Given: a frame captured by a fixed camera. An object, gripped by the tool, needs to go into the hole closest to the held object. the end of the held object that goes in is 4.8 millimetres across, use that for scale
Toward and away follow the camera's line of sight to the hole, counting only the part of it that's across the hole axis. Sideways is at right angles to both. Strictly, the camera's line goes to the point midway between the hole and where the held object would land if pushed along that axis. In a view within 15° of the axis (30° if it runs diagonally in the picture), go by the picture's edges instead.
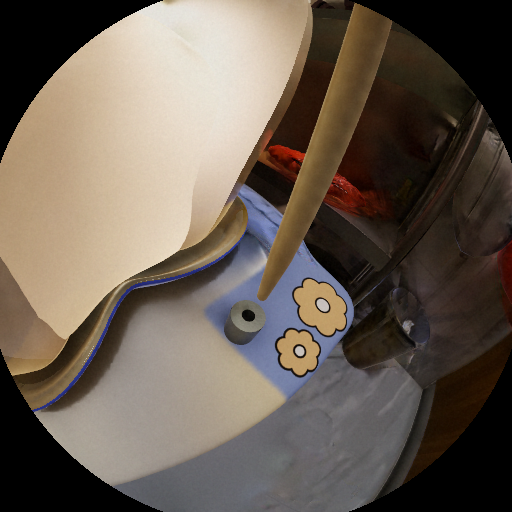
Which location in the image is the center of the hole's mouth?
(248,315)

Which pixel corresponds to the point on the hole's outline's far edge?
(251,310)

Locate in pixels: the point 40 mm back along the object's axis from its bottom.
(308,193)

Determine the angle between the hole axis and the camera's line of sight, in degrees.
31°

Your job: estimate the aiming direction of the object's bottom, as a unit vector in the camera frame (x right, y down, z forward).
[-0.20, 0.64, 0.74]

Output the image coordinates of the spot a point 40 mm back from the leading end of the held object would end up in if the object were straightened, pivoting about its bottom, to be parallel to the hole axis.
(321,190)

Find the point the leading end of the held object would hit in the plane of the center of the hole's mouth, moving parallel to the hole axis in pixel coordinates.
(249,316)

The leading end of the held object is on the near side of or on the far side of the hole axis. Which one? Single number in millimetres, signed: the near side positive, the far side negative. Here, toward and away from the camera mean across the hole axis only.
0.0

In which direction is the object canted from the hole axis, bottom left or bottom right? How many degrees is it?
right, 3°

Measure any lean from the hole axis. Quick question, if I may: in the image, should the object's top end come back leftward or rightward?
It should come back 3° rightward.

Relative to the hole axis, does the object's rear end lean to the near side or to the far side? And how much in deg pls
near side, 7°

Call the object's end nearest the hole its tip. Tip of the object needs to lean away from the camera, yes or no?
No
